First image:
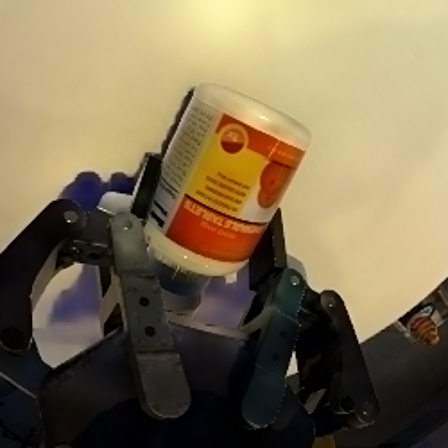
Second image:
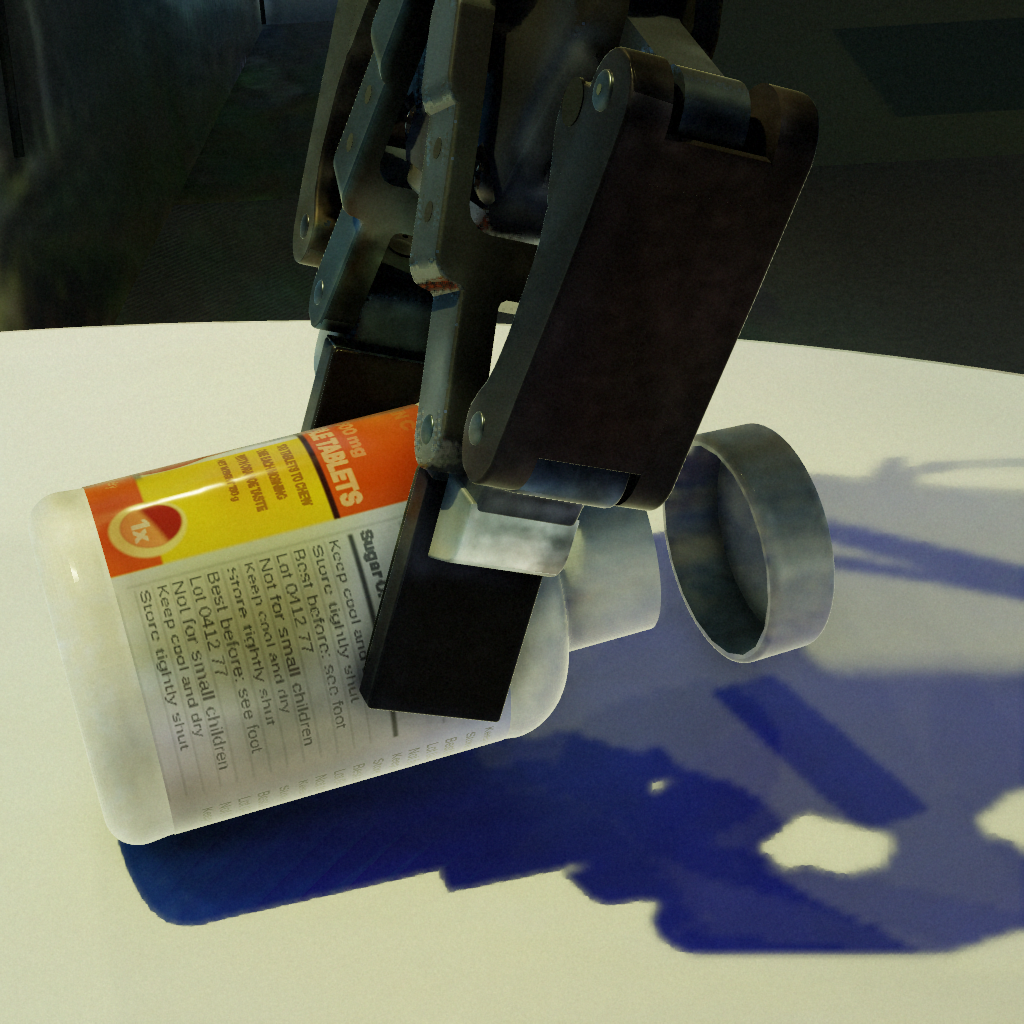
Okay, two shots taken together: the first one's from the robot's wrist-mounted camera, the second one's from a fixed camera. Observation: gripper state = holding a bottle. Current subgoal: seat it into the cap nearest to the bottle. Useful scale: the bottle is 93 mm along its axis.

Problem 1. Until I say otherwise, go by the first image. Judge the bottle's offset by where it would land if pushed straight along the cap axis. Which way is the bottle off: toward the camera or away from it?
Toward the camera, 9.7 mm.
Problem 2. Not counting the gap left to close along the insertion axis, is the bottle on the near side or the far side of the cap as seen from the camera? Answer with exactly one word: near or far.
near
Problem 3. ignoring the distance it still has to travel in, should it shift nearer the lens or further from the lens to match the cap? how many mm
further from the lens, 9.7 mm
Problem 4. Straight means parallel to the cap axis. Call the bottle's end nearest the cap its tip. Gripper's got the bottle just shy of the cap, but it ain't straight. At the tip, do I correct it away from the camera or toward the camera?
Away
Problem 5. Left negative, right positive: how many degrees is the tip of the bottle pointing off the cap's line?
-5°
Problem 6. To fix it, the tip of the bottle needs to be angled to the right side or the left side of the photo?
It needs to be angled to the right side.
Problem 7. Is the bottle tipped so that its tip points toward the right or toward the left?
Its tip points toward the left.
